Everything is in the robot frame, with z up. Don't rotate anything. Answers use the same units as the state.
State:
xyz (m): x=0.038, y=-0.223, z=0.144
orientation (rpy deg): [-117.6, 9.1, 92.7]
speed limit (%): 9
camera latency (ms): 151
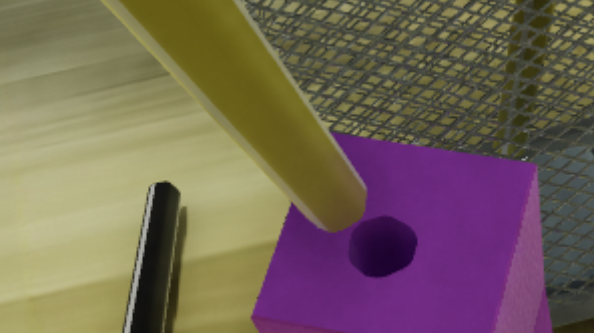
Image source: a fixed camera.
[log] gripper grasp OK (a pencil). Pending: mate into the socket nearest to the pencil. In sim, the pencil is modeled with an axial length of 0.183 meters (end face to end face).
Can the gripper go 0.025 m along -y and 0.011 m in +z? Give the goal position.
x=0.038, y=-0.248, z=0.155
